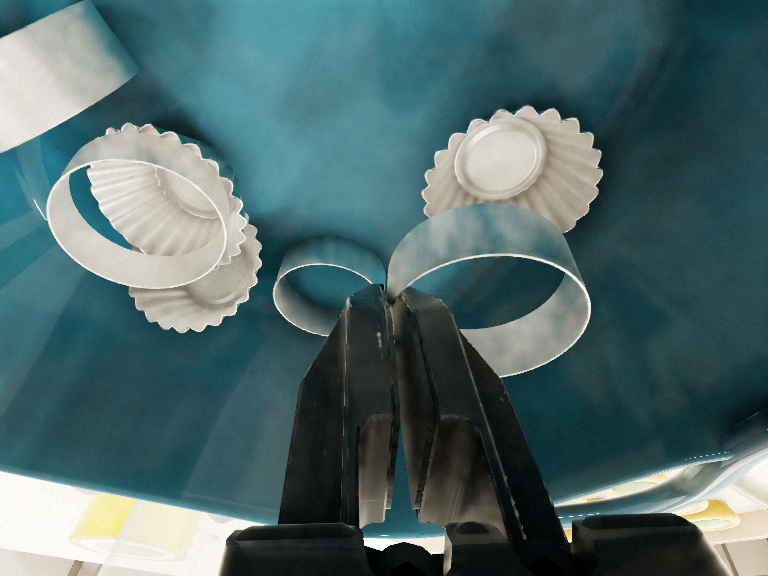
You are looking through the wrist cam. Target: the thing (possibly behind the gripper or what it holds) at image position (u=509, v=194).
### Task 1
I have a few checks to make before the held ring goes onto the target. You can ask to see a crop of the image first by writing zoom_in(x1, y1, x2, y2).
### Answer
zoom_in(310, 10, 710, 410)
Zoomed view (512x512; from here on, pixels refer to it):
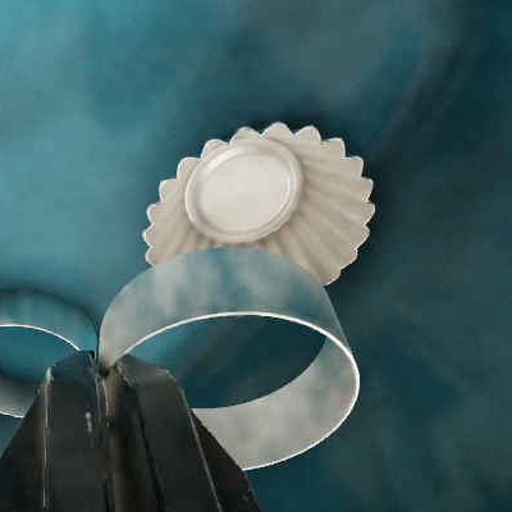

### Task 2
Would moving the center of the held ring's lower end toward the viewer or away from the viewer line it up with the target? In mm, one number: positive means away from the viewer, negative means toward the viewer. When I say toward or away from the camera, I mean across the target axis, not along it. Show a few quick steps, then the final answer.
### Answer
Leading end at (212,341), target at (254,236)
Gap along the axis ≈ 31.4 mm
Pushed straight on, it lands at (200,252)
Its miss has a component of 3.0 px away from the viewer
Scale that way ≈ 3.33 px/mm
Offset = 3.0 / 3.33 = 0.9 mm
Answer: -0.9

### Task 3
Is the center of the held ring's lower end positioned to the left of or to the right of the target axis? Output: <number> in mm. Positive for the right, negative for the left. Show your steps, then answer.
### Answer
Leading end at (212,341), target at (254,236)
Gap along the axis ≈ 31.4 mm
Pushed straight on, it lands at (200,252)
Its miss has a component of 56.7 px to the left
Scale that way ≈ 4.23 px/mm
Offset = 56.7 / 4.23 = 13.4 mm
Answer: -13.4

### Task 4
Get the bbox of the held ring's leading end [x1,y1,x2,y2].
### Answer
[99, 246, 332, 410]

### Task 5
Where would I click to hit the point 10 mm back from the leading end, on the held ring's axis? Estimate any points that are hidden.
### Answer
(218,377)

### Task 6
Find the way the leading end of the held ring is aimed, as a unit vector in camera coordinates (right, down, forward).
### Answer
[0.04, -0.73, 0.69]

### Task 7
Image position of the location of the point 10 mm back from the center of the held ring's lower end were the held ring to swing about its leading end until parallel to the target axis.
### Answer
(217,377)

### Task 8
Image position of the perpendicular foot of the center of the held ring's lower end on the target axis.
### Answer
(278,325)
